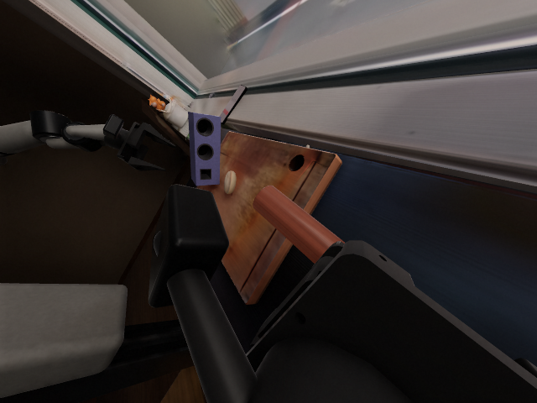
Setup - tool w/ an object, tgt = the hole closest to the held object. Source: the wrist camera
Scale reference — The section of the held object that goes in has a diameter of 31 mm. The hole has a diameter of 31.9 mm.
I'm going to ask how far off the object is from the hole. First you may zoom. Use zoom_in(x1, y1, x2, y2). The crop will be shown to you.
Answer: zoom_in(160, 60, 360, 260)
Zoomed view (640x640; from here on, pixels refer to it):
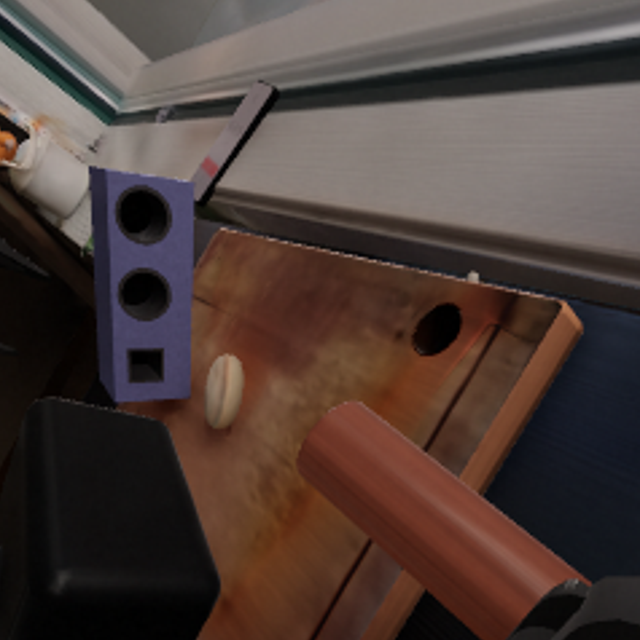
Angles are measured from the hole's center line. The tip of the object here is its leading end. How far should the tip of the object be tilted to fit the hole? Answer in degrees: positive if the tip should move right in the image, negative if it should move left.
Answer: +15°
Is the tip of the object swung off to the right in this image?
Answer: No.
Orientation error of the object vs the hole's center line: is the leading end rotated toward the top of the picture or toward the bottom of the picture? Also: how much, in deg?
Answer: 19° up
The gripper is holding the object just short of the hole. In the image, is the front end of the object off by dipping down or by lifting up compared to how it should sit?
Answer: up
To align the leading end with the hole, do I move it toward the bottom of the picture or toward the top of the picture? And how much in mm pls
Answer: 14 mm down
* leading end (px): x=329, y=437
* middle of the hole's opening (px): x=145, y=295
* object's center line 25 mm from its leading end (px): x=384, y=484
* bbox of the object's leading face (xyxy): [294, 398, 362, 474]
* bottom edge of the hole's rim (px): x=149, y=316
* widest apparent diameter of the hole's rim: 46 px
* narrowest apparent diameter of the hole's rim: 44 px
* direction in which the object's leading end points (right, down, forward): [-0.71, -0.60, 0.38]
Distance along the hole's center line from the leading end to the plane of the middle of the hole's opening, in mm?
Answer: Can't tell exactly from this far: roughly 273 to 318 mm. A closer look would settle it.
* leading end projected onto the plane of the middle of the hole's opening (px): x=123, y=277
